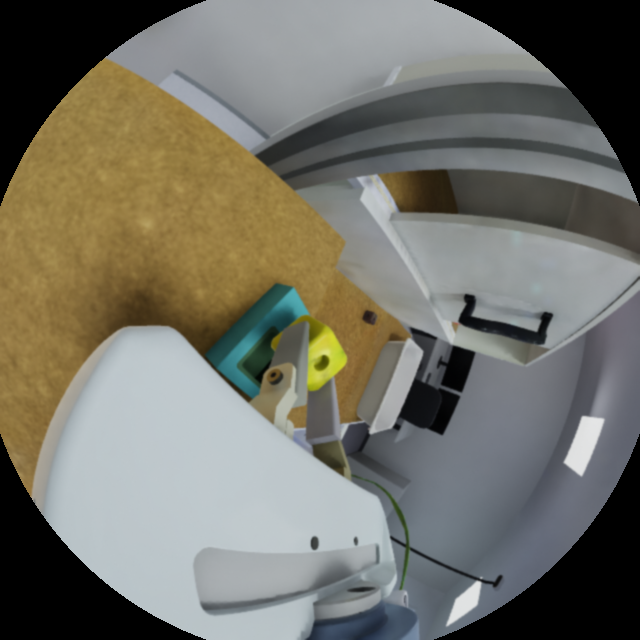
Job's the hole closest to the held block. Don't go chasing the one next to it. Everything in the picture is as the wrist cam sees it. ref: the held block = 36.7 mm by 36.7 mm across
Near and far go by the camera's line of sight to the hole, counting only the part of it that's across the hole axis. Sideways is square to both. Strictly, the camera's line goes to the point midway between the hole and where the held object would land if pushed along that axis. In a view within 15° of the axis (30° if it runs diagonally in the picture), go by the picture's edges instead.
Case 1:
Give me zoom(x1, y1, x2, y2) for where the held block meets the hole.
zoom(190, 280, 380, 470)
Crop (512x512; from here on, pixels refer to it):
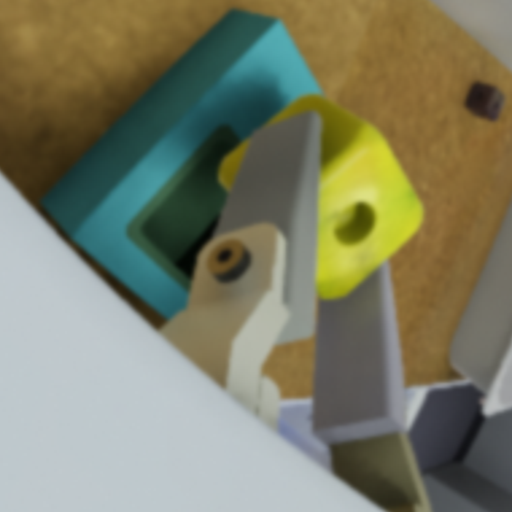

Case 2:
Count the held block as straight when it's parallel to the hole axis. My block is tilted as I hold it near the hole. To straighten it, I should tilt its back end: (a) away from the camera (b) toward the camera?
a

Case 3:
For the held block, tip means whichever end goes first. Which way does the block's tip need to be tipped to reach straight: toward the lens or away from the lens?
Toward the lens, by 9.5°.

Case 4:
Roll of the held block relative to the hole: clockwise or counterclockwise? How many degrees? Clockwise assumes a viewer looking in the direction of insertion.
clockwise, 1.4°

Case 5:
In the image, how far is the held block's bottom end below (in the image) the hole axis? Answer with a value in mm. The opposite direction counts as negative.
-24.8

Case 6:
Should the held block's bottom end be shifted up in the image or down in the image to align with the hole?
down

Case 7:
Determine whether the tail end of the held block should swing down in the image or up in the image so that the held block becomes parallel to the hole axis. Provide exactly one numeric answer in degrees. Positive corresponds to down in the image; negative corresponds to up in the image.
-9.5

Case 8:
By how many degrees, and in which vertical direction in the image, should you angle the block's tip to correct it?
9.5° down
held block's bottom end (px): [290, 169]
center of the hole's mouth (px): [213, 218]
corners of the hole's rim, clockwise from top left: [223, 135], [279, 208], [206, 294], [136, 229]
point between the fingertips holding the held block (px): [321, 179]
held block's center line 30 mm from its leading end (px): [342, 213]
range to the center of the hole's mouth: 20.2 cm
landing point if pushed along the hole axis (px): [246, 147]
